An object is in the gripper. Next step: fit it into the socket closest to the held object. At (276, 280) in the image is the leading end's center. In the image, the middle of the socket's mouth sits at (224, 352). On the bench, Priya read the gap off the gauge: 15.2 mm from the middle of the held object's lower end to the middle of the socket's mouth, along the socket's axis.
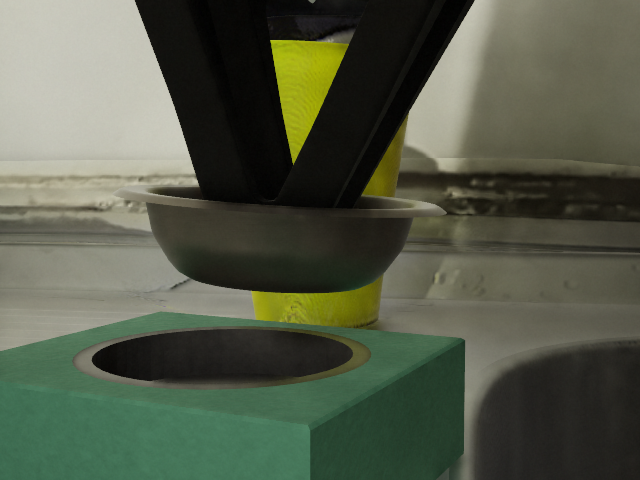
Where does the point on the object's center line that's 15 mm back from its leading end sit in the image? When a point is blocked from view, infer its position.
(280, 210)

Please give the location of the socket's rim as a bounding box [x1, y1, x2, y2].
[91, 329, 353, 384]

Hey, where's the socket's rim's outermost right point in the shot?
(352, 350)

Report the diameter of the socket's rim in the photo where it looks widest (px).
262 px

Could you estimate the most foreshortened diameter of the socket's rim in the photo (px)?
55 px

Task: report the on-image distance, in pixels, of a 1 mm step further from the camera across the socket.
1.0

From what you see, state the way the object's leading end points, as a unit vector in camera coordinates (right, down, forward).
[-0.06, 0.99, 0.10]

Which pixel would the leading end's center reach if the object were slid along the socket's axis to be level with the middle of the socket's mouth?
(277, 350)

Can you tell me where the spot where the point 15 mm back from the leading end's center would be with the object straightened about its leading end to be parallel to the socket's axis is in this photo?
(276, 209)

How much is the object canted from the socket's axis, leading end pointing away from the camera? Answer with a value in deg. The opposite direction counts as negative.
1

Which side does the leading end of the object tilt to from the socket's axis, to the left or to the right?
Left

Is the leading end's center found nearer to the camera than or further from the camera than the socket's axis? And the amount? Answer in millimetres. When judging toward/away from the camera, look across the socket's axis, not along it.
Further, 1.0 mm

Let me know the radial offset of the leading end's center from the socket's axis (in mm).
11.3 mm
